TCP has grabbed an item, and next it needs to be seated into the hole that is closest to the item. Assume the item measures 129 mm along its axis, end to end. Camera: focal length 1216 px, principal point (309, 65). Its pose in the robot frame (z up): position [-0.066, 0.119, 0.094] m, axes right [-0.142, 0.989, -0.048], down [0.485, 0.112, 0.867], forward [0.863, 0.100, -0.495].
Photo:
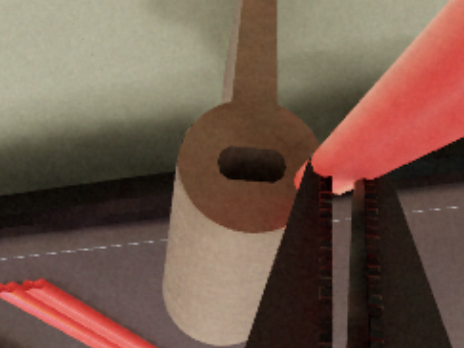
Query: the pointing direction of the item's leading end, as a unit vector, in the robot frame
[0.93, 0.05, -0.36]
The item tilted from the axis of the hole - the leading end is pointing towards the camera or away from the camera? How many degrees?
Away, 21 degrees
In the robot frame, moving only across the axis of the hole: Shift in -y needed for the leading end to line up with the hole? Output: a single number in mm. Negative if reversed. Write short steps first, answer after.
Move right ≈ -8.4 mm, along [0.00, 0.98, 0.22]
Move away from the camera ≈ 0.2 mm, along [0.00, 0.22, -0.98]
y: -8.4 × 0.98 + 0.2 × 0.22 = -8.2 mm
So: 8.2
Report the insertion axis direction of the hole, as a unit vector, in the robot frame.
[1.00, 0.00, 0.00]
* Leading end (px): (322, 181)
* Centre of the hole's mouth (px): (251, 164)
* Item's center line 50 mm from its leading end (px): (369, 147)
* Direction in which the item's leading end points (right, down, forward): [-0.06, 0.15, 0.99]
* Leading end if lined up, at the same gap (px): (253, 158)
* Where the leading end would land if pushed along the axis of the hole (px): (320, 186)
